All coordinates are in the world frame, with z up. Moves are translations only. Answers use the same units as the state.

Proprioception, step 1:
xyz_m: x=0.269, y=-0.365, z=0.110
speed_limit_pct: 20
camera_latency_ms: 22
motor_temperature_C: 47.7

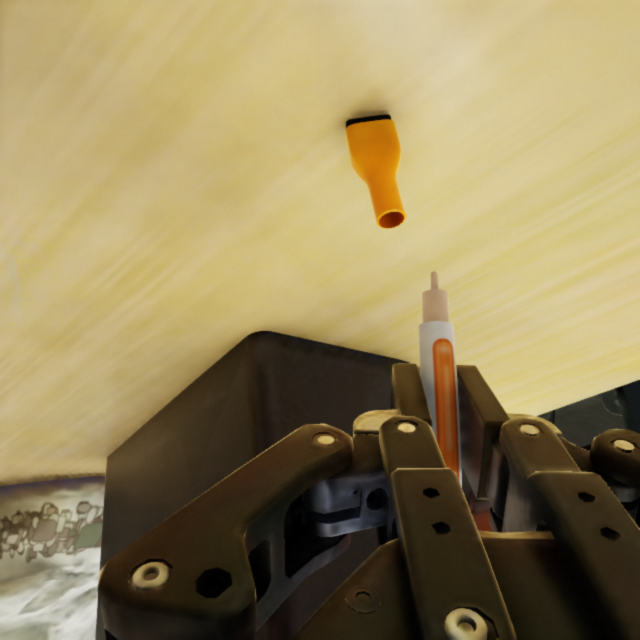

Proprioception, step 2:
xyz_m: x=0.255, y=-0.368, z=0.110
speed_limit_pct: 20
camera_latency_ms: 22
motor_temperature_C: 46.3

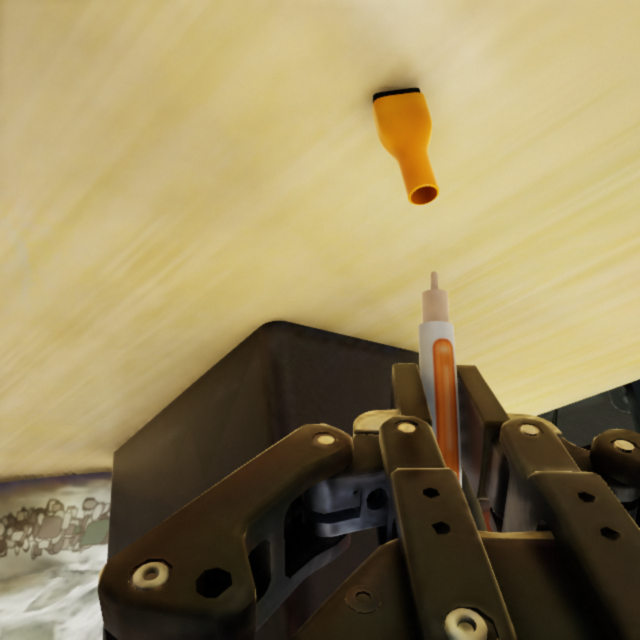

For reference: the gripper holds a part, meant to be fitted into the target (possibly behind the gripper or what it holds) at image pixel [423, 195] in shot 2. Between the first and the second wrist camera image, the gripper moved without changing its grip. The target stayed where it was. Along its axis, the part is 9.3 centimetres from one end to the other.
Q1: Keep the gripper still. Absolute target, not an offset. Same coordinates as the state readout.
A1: x=0.255, y=-0.368, z=0.110
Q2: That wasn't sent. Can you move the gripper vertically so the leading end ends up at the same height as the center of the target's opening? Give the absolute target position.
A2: x=0.255, y=-0.368, z=0.081
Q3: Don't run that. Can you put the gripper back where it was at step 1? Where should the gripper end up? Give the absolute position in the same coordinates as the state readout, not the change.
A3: x=0.269, y=-0.365, z=0.110
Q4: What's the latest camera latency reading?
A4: 22 ms
